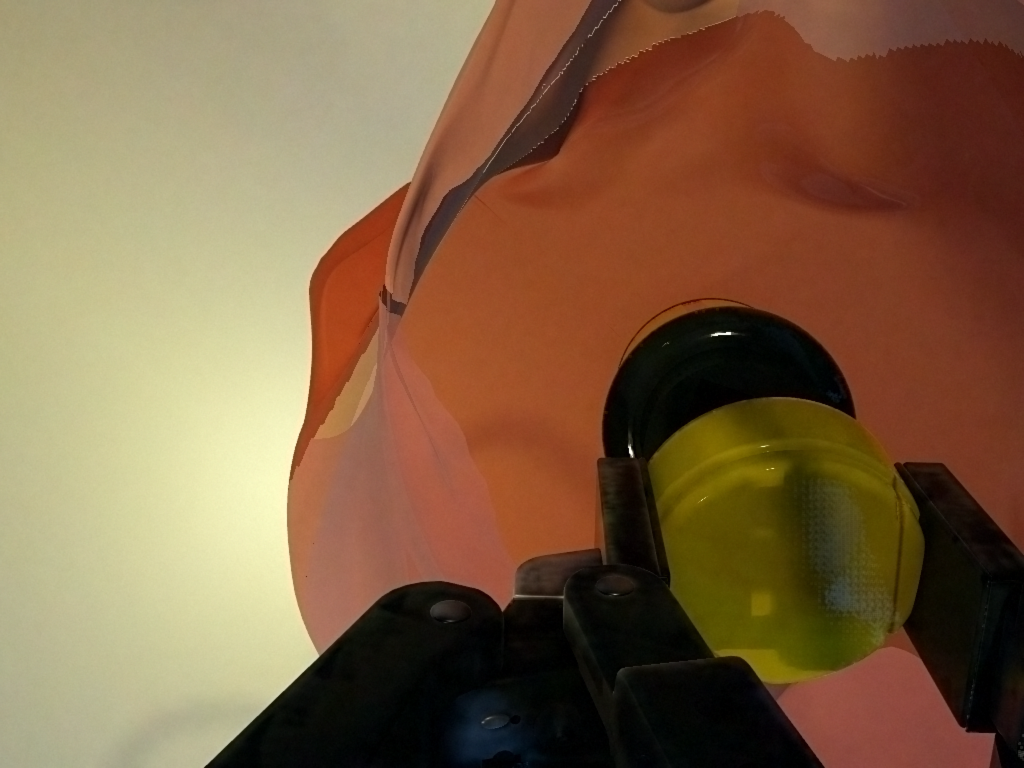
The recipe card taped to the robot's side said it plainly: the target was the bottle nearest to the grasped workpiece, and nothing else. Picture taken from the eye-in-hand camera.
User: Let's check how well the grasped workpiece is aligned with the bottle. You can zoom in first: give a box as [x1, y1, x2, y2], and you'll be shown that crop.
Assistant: [500, 190, 1010, 700]
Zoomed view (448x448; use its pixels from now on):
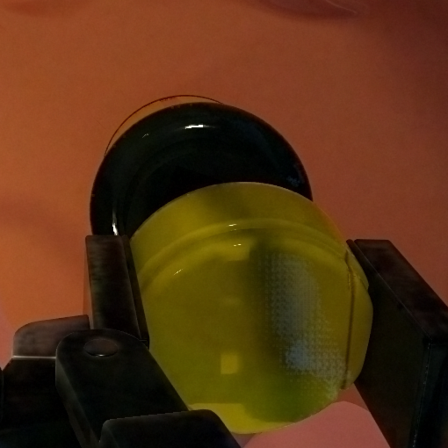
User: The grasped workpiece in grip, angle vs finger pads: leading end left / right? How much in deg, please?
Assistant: left, 1 degree
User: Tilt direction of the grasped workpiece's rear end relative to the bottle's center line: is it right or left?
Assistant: right
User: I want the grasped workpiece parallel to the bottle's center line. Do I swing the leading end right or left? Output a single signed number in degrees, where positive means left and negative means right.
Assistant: -6
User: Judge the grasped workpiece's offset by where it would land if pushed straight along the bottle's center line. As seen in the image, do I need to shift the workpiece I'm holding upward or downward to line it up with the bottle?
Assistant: upward
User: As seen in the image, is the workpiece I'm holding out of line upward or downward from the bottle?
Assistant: downward
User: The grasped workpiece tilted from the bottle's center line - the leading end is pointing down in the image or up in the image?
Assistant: up
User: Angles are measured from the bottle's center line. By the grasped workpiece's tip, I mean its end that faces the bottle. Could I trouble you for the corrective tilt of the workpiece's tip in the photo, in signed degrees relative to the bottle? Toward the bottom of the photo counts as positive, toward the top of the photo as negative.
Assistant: +23°
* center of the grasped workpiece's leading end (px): [231, 281]
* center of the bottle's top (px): [208, 232]
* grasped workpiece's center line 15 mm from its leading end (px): [248, 337]
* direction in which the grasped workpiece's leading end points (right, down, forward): [0.02, -0.48, 0.88]
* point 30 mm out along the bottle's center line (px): [221, 261]
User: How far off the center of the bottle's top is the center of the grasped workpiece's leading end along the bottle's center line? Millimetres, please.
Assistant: Can't tell exactly from nearly end-on: probably 15 to 35 mm. A look from the side would help.
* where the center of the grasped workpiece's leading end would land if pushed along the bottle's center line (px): [219, 254]
